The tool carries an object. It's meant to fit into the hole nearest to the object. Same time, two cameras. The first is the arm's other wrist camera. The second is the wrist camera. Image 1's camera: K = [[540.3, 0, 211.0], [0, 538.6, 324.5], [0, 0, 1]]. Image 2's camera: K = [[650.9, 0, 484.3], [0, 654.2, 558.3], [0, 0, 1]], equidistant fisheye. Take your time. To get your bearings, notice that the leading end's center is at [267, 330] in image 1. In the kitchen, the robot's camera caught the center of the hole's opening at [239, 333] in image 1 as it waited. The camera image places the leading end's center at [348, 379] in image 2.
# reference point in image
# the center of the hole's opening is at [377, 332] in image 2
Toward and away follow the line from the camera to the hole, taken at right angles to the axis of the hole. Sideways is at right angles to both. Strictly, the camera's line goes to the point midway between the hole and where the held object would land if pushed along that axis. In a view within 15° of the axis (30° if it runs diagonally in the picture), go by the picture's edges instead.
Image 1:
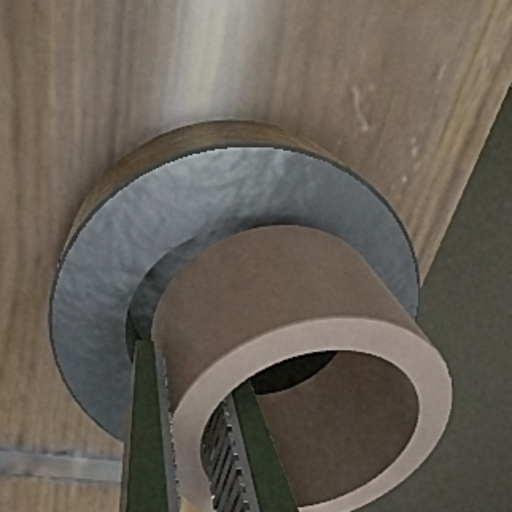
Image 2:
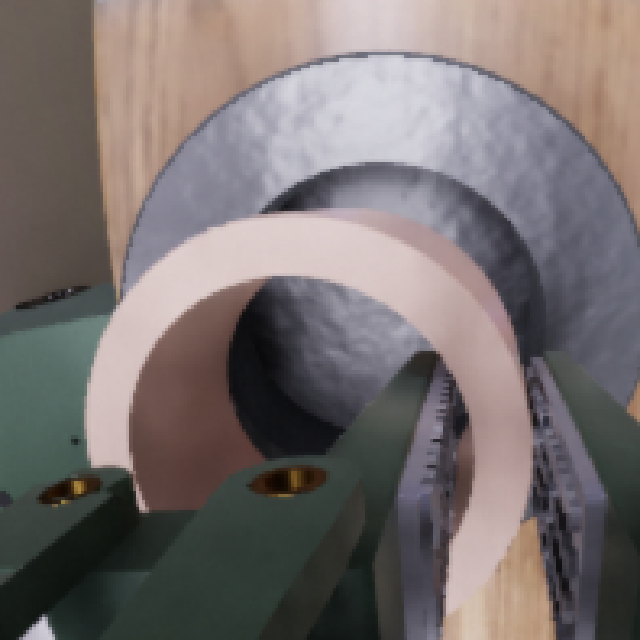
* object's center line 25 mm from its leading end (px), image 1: [286, 377]
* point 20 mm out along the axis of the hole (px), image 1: [247, 364]
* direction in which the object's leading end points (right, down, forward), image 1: [-0.15, -0.57, 0.81]
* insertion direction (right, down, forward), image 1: [-0.10, -0.50, 0.86]
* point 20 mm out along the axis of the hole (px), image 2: [369, 357]
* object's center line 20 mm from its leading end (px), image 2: [329, 405]
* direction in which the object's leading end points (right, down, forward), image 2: [0.00, -0.51, 0.86]
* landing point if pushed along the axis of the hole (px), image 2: [353, 365]
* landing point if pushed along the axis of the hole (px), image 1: [261, 316]
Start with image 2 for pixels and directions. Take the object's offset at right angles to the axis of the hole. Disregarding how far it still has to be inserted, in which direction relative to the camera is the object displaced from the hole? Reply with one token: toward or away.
away
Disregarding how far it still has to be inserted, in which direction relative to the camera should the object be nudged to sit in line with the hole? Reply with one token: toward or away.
toward
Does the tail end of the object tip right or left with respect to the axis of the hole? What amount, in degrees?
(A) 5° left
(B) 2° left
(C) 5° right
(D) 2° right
A
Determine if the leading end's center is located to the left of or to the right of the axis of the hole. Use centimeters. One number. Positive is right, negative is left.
-0.31
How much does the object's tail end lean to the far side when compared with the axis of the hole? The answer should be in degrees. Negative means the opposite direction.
-3
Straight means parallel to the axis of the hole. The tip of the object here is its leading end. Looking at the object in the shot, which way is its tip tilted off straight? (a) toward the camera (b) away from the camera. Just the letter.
b
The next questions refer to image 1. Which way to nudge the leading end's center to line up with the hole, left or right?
left
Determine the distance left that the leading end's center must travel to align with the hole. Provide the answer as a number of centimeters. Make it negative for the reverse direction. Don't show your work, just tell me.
0.96
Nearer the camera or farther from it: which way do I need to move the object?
Farther from it.
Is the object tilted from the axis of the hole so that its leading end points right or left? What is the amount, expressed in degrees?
1° left
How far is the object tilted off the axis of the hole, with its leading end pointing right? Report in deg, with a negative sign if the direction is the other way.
-1
